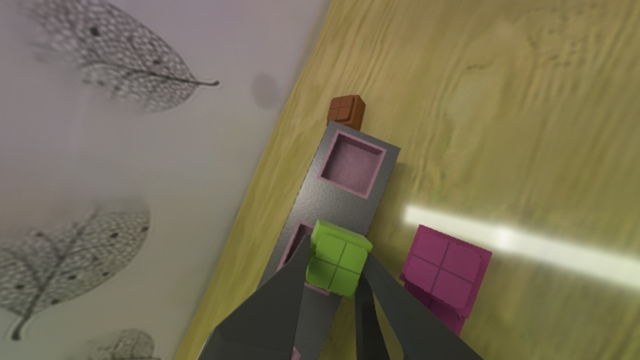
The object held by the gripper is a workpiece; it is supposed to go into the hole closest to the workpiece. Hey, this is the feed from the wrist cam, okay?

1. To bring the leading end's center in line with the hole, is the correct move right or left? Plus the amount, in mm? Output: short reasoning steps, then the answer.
Leading end at [332, 250], hole at [313, 256]
Gap along the axis ≈ 12.0 mm
Pushed straight in, it lands at [331, 246]
Its miss has a component of 17.8 px right
Scale that way ≈ 1.44 px/mm
Offset = 17.8 / 1.44 = 12.4 mm
Final answer: Left, 12.4 mm
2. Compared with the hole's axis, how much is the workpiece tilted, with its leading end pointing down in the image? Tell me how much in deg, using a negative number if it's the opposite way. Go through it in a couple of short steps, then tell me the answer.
Leading end at [332, 250]
20 mm back along its center line: [336, 262]
If it were straight, that would be at [334, 259]
The difference has a component of 3.8 px down in the image
At about 1.91 px/mm, that's 3.8 / 1.91 = 2.0 mm
Its back end leans asin(2.0 / 20) = 6° that way, so its leading end points up in the image
Final answer: -6
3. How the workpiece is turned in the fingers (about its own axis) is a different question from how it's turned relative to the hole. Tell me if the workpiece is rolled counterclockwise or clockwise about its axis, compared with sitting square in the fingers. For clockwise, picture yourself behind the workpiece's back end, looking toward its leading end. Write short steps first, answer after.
Across its leading end, its midline runs from [308, 241] to [355, 259]
Square in the fingers, that would run from [307, 245] to [356, 255]
So it's rolled about 9° clockwise
Final answer: Clockwise
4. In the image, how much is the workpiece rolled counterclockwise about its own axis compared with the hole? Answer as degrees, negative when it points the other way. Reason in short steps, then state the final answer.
Across its leading end, its midline runs from [308, 241] to [355, 259]
Matched to the hole, that would run from [309, 241] to [354, 259]
So it's rolled about 2° counterclockwise
Final answer: 2
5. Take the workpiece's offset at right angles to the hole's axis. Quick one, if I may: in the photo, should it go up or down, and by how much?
Down, 7.0 mm
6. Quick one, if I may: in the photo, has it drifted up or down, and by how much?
Up, 7.0 mm
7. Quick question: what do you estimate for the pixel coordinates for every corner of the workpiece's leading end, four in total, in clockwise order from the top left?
[318, 218], [364, 236], [346, 282], [299, 265]
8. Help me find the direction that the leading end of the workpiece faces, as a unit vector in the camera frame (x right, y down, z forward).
[-0.05, 0.01, 1.00]
